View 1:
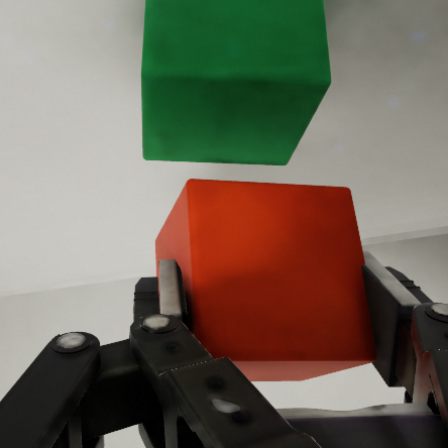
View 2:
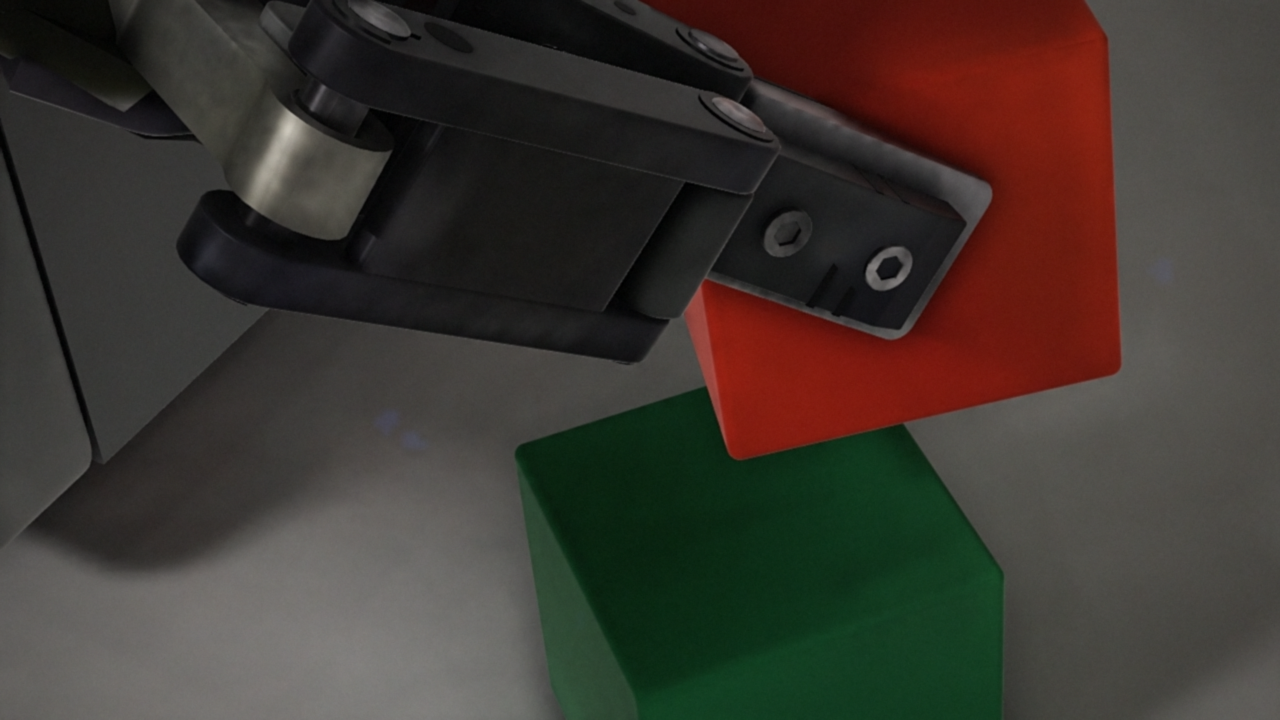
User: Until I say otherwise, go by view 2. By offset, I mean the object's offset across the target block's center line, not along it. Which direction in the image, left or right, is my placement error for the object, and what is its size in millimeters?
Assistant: Right, 18.0 mm
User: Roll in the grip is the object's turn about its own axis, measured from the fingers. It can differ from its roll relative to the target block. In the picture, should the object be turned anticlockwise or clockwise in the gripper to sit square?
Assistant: anticlockwise
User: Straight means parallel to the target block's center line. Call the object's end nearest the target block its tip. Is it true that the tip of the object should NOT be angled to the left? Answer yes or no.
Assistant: no
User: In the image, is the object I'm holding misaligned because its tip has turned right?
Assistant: Yes
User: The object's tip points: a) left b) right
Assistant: b
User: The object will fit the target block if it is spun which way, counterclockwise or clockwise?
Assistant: counterclockwise
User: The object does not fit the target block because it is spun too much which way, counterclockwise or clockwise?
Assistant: clockwise
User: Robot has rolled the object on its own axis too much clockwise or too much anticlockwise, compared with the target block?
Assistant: clockwise
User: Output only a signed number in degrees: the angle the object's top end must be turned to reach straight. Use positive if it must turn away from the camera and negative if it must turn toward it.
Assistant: -3.2
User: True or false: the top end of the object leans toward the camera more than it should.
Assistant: False
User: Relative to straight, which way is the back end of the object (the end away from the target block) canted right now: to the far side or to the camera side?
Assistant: Far side
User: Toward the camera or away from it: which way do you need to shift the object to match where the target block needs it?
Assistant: Toward
